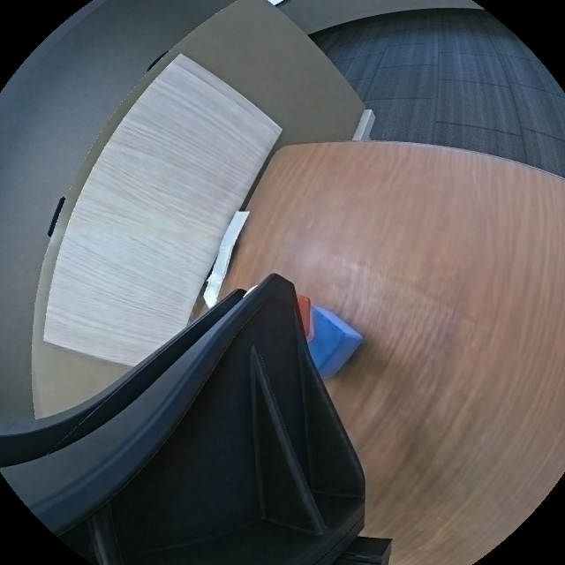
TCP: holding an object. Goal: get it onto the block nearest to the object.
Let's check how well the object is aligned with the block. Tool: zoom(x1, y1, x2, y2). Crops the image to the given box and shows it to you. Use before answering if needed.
zoom(230, 270, 400, 440)
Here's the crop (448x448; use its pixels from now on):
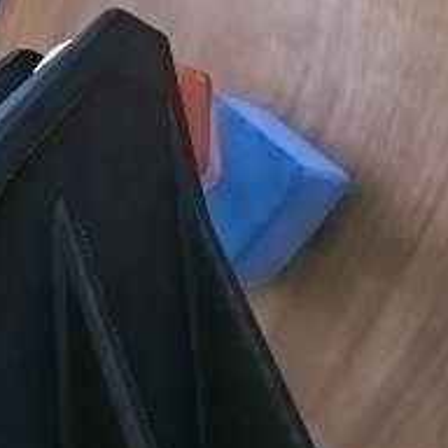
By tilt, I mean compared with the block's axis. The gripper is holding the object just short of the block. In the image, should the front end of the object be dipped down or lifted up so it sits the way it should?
up
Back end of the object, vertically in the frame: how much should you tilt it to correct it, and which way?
12°, down
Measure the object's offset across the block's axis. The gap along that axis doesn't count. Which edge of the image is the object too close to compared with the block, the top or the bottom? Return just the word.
top
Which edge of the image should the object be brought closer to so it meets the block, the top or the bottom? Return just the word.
bottom
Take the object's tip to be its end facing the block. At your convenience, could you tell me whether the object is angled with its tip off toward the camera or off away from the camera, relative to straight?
Toward
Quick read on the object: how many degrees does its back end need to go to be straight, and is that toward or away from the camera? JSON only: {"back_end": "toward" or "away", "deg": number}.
{"back_end": "toward", "deg": 4}
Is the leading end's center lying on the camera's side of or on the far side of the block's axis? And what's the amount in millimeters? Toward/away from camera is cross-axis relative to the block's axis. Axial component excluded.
2.2 mm to the camera's side
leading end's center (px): x=187, y=163
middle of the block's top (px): x=204, y=187
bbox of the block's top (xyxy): [117, 81, 307, 297]
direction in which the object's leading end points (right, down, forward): [0.59, 0.46, 0.66]
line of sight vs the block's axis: 30°
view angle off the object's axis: 38°
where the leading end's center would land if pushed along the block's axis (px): x=217, y=169
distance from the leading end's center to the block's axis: 4.5 mm
